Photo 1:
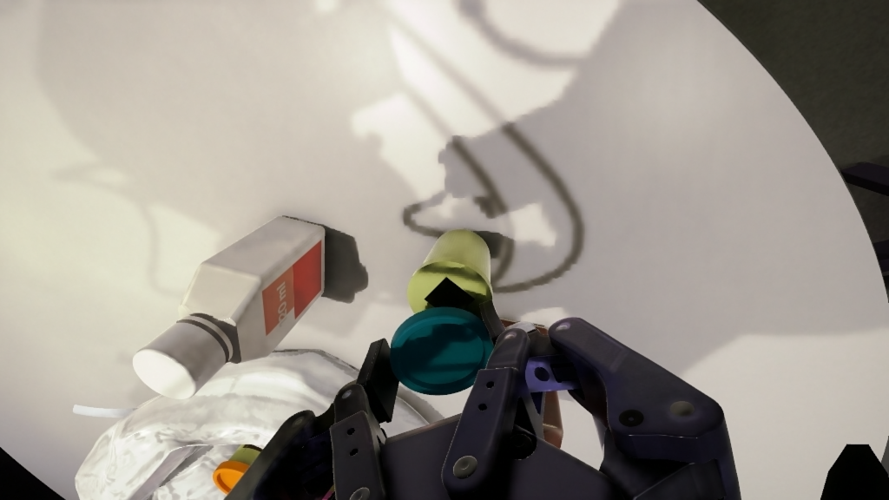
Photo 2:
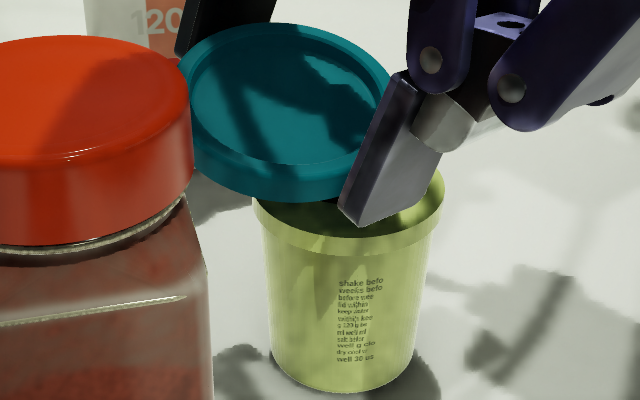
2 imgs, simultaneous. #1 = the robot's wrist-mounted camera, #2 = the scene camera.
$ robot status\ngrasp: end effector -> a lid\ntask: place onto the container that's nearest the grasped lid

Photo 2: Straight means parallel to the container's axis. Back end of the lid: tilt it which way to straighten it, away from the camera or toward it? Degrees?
Away from the camera, 14.0°
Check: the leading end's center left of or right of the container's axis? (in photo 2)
left
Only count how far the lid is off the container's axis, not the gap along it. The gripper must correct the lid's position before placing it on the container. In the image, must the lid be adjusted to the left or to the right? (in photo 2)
To the right
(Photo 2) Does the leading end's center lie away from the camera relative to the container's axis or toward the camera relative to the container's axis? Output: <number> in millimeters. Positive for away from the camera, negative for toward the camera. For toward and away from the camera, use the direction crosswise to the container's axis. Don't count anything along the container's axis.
-5
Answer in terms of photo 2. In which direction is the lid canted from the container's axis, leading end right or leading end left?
left
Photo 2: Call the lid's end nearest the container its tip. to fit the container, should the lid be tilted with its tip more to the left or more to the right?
right
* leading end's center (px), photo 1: (441, 348)
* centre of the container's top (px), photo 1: (449, 299)
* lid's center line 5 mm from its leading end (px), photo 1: (442, 355)
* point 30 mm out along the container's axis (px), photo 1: (438, 337)
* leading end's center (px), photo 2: (283, 118)
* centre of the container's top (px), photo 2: (348, 182)
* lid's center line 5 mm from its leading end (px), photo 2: (286, 101)
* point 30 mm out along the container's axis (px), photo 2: (352, 67)
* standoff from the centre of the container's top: 20 mm
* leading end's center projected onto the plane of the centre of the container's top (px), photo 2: (283, 193)
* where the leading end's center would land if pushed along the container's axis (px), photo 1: (447, 323)
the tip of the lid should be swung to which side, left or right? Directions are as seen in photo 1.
right
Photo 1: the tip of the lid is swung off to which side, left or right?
left
